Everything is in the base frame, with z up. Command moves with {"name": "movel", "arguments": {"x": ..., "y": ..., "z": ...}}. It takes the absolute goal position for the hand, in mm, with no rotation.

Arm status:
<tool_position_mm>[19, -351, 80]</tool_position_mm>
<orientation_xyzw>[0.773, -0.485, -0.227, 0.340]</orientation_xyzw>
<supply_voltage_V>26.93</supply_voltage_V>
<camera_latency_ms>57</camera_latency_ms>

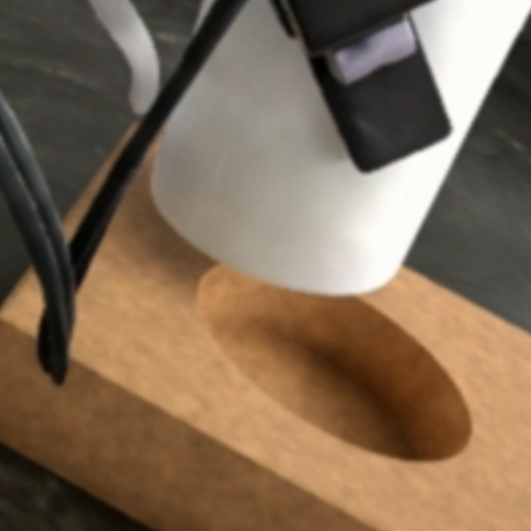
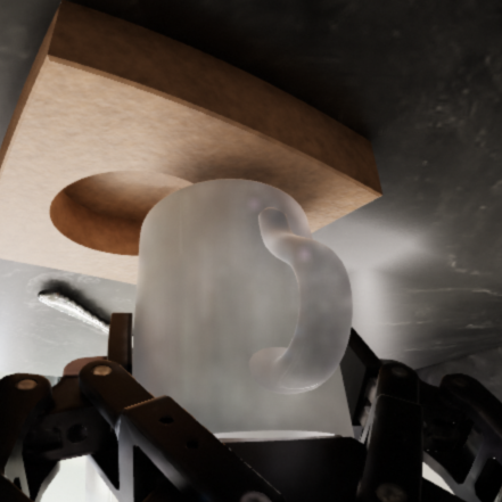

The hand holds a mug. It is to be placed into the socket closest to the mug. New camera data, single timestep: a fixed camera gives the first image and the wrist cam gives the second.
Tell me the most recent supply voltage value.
26.93 V

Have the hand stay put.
{"name": "movel", "arguments": {"x": 19, "y": -351, "z": 80}}

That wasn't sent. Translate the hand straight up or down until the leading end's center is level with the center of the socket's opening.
{"name": "movel", "arguments": {"x": 19, "y": -351, "z": 69}}
